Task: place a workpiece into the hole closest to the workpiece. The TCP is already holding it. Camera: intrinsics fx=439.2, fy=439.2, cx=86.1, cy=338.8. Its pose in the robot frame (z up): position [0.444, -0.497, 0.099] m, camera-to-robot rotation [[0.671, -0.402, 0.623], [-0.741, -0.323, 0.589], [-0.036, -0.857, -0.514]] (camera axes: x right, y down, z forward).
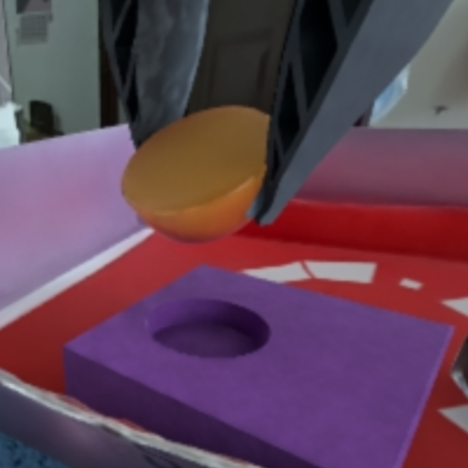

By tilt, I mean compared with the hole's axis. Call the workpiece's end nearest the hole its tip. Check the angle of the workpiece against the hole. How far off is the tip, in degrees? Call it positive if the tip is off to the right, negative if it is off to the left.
+17°
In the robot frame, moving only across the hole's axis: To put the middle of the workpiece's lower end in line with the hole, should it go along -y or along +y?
-y
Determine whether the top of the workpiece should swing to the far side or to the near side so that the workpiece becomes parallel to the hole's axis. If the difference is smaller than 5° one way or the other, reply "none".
far side
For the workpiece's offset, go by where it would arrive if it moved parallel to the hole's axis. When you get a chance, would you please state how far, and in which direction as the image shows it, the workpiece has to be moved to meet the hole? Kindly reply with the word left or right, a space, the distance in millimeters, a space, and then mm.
right 3.2 mm
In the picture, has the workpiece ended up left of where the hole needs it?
Yes
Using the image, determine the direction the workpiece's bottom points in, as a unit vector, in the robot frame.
[0.52, -0.06, -0.85]
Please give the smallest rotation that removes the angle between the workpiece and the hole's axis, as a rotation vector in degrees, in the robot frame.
[4, 31, 0]
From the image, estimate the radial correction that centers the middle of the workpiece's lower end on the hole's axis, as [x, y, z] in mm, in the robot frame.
[0.7, -3.3, 0.0]
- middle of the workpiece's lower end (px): (208, 205)
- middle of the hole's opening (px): (206, 324)
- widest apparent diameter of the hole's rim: 126 px
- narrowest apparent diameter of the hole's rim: 58 px
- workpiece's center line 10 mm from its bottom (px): (199, 177)
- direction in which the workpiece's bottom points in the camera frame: [0.43, 0.54, 0.73]
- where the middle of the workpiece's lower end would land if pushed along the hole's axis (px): (195, 322)
